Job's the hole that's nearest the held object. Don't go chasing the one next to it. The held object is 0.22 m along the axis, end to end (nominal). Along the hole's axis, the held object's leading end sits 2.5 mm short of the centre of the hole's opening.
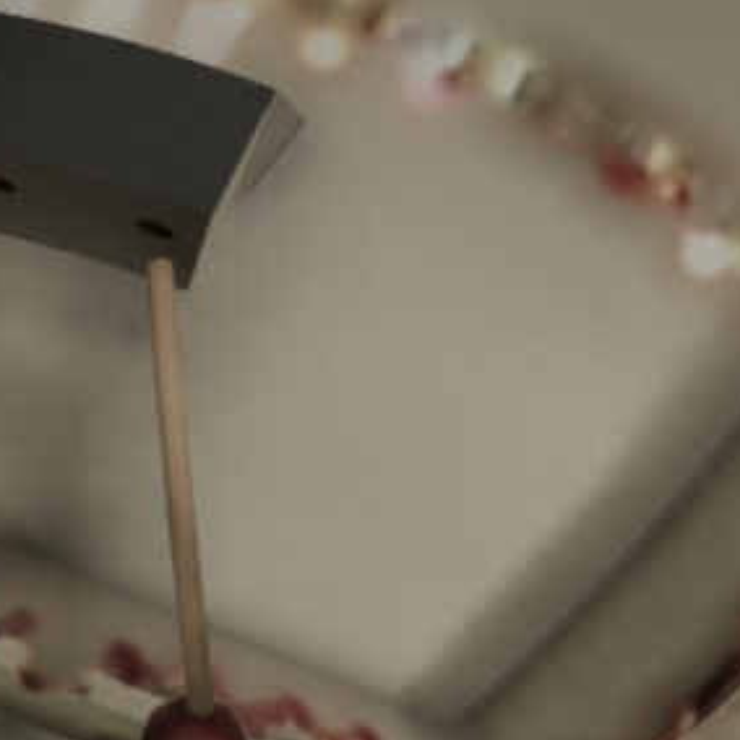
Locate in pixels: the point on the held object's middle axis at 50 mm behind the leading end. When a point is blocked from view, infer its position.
(186, 571)
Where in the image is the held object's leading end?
(158, 261)
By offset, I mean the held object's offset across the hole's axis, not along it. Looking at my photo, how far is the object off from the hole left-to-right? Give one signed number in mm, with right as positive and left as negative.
+2.6 mm
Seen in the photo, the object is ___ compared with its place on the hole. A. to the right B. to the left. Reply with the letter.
A
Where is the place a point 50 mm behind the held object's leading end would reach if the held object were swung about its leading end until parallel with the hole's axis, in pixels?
(40, 556)
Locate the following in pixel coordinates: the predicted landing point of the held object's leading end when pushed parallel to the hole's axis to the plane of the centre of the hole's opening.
(164, 248)
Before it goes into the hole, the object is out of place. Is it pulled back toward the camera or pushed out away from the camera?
Pushed out
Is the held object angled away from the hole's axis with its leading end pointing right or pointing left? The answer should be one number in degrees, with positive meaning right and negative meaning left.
-26
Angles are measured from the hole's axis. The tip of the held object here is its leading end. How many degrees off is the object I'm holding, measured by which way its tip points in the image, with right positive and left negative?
-26°
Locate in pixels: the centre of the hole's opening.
(155, 229)
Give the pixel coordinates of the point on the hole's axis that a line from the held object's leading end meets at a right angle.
(148, 243)
